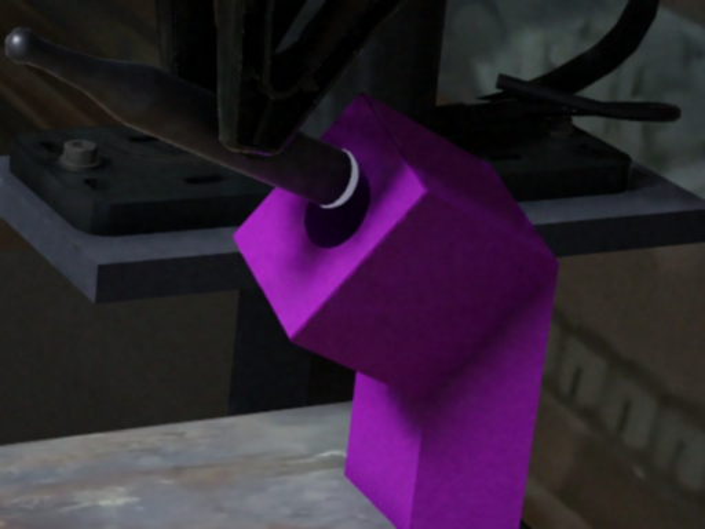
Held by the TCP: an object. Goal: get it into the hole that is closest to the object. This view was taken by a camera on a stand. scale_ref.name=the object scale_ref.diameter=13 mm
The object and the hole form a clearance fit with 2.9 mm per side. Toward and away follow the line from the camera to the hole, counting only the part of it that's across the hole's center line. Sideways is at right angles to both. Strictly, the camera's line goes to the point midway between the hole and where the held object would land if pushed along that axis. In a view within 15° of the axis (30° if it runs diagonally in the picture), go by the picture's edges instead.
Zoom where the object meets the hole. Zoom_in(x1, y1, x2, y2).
zoom_in(170, 30, 430, 290)
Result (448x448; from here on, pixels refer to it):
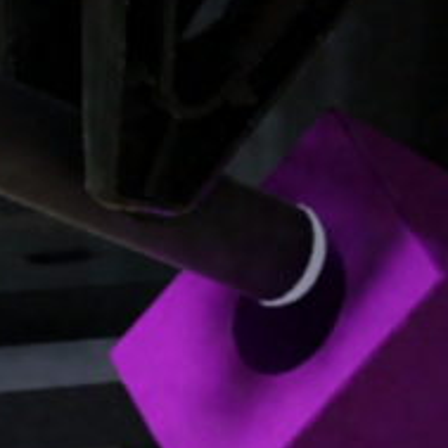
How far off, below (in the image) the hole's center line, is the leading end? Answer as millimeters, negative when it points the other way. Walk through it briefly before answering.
Leading end at [298, 261], hole at [288, 303]
Gap along the axis ≈ 1.3 mm
Pushed straight in, it lands at [305, 264]
Its miss has a component of 42.0 px up in the image
Scale that way ≈ 8.04 px/mm
Offset = 42.0 / 8.04 = 5.2 mm
Answer: -5.2
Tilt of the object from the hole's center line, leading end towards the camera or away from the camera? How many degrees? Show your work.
If it were straight, the object would be seen about 49° from end-on
It's seen about 50° from end-on
Its rear end leans 50 - 49 = 1° away from the camera, so its leading end points towards the camera
Answer: 1° towards
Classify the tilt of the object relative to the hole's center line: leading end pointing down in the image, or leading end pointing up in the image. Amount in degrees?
4° up
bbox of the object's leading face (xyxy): [264, 215, 332, 307]
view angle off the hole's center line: 48°
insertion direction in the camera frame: [0.66, 0.33, 0.68]
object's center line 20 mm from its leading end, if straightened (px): [188, 203]
